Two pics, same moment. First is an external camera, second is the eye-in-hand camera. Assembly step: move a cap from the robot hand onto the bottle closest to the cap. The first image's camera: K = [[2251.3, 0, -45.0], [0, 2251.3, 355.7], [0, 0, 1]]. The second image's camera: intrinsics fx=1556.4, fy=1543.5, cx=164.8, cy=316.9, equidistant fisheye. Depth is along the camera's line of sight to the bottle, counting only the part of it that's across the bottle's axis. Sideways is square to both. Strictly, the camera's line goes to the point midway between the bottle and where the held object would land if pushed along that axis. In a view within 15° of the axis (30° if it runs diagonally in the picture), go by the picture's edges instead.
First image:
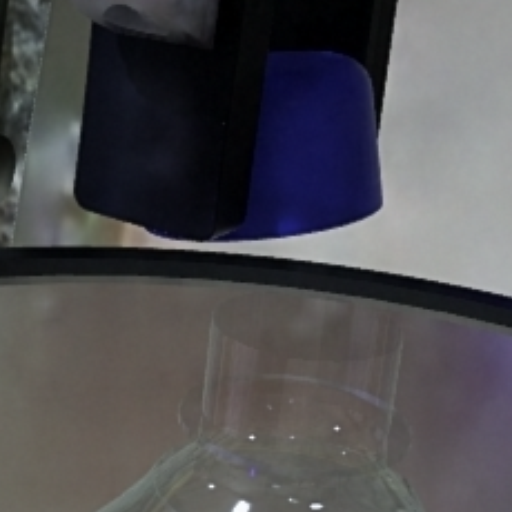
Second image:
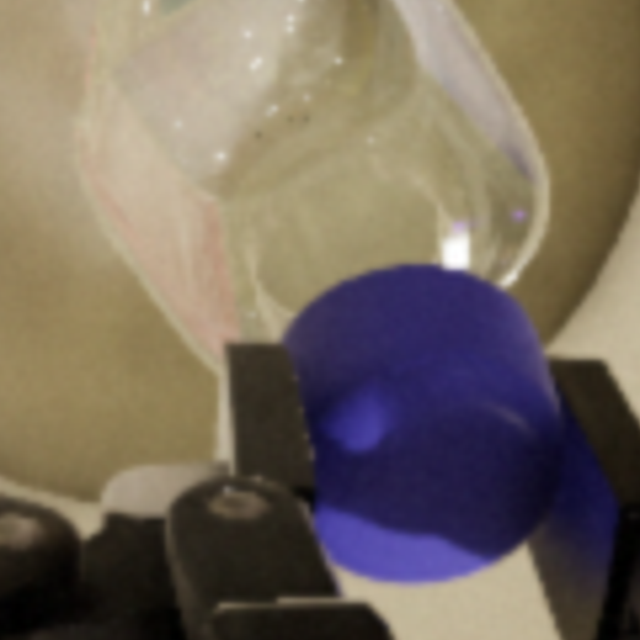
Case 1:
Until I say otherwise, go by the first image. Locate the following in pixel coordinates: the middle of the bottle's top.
(307, 325)
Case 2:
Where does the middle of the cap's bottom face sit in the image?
(262, 216)
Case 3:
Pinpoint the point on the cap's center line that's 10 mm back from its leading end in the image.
(256, 141)
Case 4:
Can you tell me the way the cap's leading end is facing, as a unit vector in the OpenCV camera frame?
[0.12, 0.96, 0.23]
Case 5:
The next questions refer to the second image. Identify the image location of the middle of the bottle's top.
(362, 281)
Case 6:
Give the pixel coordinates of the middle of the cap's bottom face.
(406, 380)
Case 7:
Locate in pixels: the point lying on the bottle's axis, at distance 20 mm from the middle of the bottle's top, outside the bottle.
(388, 342)
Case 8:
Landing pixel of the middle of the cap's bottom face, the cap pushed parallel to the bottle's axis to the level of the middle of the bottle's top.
(386, 334)
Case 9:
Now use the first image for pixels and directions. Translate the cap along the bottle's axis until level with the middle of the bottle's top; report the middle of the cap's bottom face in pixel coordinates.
(250, 318)
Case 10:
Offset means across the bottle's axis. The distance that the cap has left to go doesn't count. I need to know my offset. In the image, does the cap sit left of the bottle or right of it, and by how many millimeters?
Left of it, 7.5 mm
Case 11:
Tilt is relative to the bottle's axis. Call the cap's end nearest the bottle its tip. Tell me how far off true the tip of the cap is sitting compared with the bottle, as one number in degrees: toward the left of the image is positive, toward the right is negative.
-12°
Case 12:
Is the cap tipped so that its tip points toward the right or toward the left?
Its tip points toward the right.
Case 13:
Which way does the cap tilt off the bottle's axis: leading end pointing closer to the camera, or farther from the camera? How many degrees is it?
Closer, 7°
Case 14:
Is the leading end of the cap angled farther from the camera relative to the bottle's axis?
No
